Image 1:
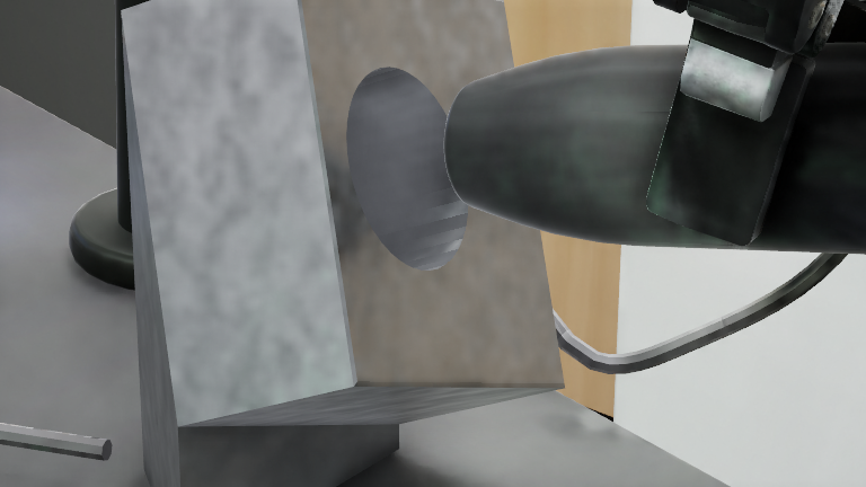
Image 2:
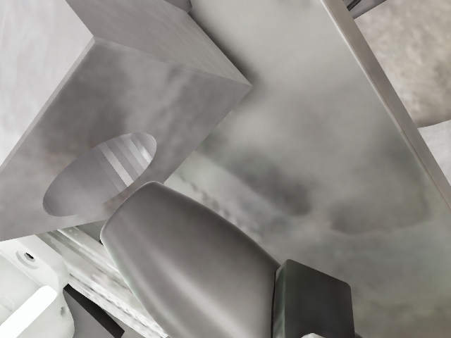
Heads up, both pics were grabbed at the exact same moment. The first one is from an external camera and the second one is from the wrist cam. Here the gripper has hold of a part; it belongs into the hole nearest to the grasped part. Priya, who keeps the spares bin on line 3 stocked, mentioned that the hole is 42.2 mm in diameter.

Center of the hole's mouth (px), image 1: (409, 168)
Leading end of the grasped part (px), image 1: (470, 144)
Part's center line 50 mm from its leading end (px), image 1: (698, 146)
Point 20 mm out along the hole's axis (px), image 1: (490, 145)
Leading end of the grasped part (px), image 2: (126, 207)
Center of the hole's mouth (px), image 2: (103, 176)
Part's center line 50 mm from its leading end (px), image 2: (243, 315)
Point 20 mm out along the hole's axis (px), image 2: (136, 223)
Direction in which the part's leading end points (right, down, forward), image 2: [-0.75, -0.66, 0.08]
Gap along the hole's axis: 14.4 mm
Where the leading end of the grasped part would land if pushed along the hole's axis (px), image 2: (102, 173)
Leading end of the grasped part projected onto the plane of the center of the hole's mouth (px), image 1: (411, 160)

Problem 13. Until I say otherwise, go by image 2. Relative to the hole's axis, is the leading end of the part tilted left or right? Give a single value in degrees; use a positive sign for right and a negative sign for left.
-11.4

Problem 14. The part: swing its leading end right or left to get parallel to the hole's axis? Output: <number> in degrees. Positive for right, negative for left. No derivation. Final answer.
11.4

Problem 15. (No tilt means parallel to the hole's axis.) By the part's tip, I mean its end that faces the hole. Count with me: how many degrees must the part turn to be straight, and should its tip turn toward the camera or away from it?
8.2 degrees, away from the camera.

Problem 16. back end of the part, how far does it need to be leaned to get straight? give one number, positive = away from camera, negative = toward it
-8.2°

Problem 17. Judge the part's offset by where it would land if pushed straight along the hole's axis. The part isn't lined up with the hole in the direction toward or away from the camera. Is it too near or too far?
Too near

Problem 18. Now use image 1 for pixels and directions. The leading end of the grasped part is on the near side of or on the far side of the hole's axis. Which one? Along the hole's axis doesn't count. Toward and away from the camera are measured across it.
Far side
